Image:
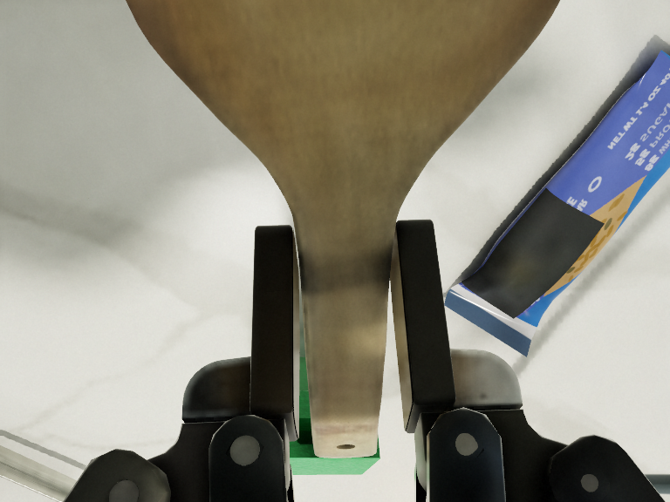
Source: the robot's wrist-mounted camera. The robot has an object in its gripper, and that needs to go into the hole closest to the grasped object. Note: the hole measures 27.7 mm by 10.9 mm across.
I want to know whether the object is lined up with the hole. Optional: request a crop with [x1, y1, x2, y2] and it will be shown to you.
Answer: [190, 242, 450, 502]
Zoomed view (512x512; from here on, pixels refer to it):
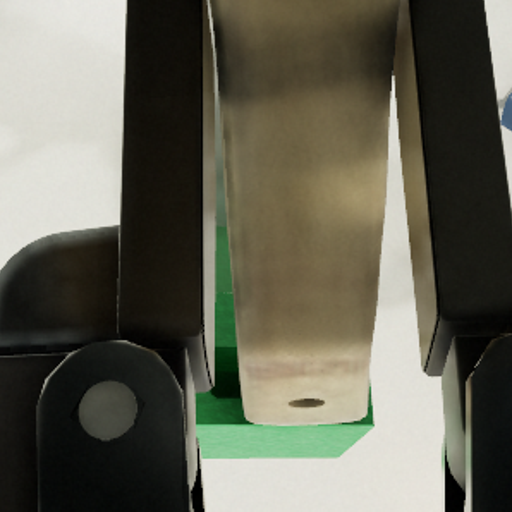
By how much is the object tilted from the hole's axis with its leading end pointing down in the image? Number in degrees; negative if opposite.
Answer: -1
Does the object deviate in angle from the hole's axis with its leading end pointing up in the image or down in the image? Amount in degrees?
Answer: up, 1 degree
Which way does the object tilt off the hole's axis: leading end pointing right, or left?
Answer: right
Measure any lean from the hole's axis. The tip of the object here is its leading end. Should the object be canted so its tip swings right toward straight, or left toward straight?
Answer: Left
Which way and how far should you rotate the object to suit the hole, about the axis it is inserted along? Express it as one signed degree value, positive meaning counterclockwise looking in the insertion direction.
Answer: +2°
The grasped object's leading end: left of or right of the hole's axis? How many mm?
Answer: right, 7.3 mm
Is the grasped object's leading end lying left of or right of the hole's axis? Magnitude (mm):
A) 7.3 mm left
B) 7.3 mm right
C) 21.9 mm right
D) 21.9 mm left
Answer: B
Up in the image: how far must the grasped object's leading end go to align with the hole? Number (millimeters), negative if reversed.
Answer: 6.7
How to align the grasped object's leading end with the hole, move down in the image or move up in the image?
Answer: up
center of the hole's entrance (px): (272, 372)
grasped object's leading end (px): (307, 405)
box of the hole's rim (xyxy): [207, 346, 337, 399]
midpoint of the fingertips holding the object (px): (304, 8)
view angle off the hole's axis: 22 degrees
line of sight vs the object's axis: 14 degrees
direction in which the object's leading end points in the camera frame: [0.02, 0.51, 0.86]
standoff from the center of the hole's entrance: 1.1 mm
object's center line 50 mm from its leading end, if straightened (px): (380, 329)
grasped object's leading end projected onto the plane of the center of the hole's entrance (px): (306, 407)
